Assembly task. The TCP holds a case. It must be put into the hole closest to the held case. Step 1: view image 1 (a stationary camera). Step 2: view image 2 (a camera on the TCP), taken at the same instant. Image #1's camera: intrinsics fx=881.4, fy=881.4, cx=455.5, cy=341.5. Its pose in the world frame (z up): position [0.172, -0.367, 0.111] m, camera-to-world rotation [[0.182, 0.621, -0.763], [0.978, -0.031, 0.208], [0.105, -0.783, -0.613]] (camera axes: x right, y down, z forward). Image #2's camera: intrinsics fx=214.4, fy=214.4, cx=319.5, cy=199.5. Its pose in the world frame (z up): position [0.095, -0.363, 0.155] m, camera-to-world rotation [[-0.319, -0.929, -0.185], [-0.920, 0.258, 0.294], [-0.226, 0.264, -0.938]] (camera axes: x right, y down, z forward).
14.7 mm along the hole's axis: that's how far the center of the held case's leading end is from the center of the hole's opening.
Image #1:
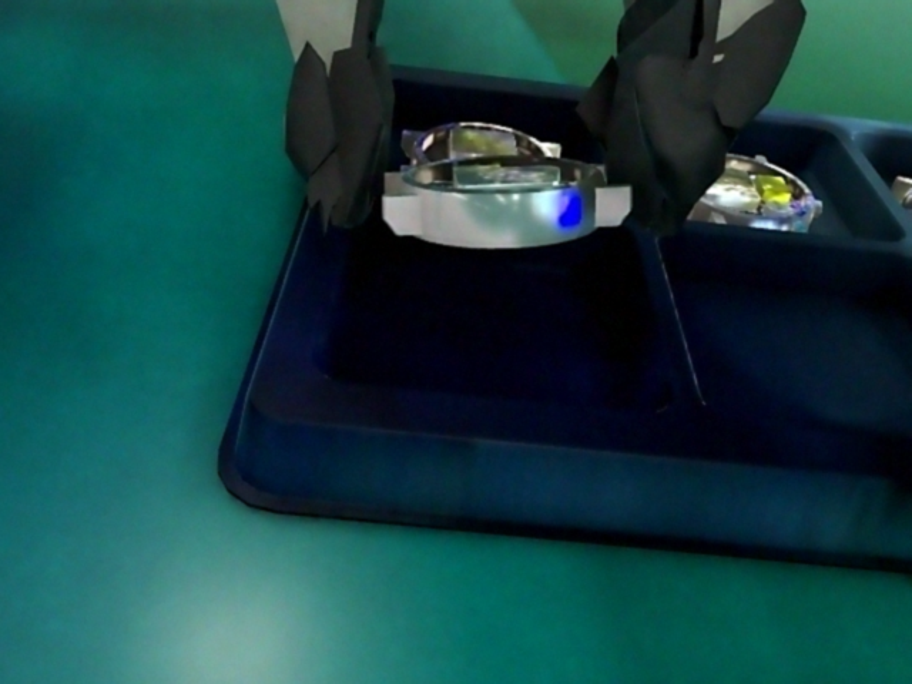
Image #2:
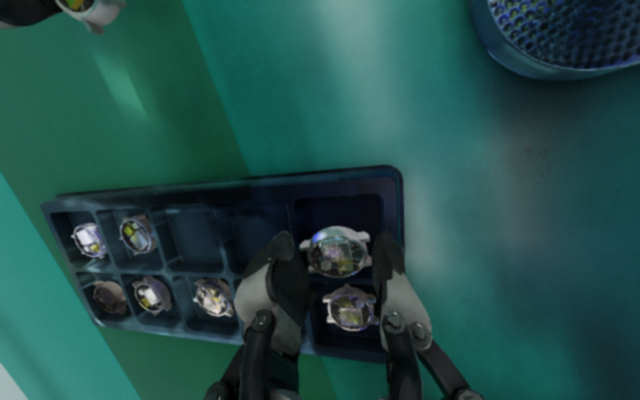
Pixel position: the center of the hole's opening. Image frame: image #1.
x=494, y=288

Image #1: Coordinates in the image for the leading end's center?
x=501, y=226

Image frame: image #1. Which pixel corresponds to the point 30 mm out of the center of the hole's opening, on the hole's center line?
x=517, y=146

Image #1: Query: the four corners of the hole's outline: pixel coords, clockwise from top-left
x=355, y=193, x=630, y=223, x=678, y=414, x=308, y=377

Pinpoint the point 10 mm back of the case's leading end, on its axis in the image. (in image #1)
x=501, y=171

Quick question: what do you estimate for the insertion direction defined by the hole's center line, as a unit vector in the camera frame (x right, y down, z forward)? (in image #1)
[-0.11, 0.78, 0.61]

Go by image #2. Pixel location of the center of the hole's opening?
x=339, y=239

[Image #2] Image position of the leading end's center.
x=336, y=247

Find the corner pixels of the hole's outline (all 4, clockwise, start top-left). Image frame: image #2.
x=292, y=198, x=382, y=193, x=386, y=279, x=304, y=276

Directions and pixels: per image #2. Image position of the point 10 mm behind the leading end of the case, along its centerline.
x=337, y=258

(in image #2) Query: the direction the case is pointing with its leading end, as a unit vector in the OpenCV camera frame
[0.05, -0.52, 0.86]

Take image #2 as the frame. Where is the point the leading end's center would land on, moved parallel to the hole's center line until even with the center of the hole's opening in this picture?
x=340, y=237

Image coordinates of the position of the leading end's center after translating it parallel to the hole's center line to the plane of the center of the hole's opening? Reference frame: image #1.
x=491, y=292

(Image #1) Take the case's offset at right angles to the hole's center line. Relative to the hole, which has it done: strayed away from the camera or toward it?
toward

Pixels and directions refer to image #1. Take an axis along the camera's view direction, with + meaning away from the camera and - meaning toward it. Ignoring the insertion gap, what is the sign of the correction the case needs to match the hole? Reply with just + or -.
+

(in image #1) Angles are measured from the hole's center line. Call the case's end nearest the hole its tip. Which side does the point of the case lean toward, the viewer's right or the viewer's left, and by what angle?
The viewer's right, 9.5°

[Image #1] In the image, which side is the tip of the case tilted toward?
Right

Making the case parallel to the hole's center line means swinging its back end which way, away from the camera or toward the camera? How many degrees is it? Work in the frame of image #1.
toward, 15.9°

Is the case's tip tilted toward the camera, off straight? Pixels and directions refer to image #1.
Yes.

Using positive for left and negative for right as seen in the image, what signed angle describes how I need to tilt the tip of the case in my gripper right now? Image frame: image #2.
-13.5°
